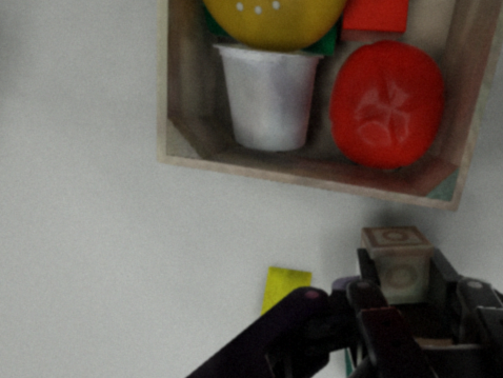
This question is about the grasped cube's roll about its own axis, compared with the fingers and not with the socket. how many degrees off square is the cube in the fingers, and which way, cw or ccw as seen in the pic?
5° ccw
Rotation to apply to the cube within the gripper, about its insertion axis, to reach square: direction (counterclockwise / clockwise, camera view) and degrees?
clockwise, 5°
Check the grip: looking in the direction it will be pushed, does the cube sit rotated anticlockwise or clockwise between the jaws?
It sits rotated anticlockwise between the jaws.
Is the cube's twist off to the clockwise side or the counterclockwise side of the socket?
counterclockwise
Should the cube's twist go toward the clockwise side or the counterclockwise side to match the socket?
clockwise
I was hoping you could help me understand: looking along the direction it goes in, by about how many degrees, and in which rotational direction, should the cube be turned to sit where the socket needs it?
5° clockwise
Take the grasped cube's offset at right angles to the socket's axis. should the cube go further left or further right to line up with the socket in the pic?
further right
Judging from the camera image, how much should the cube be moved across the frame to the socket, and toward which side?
14.4 mm toward the right
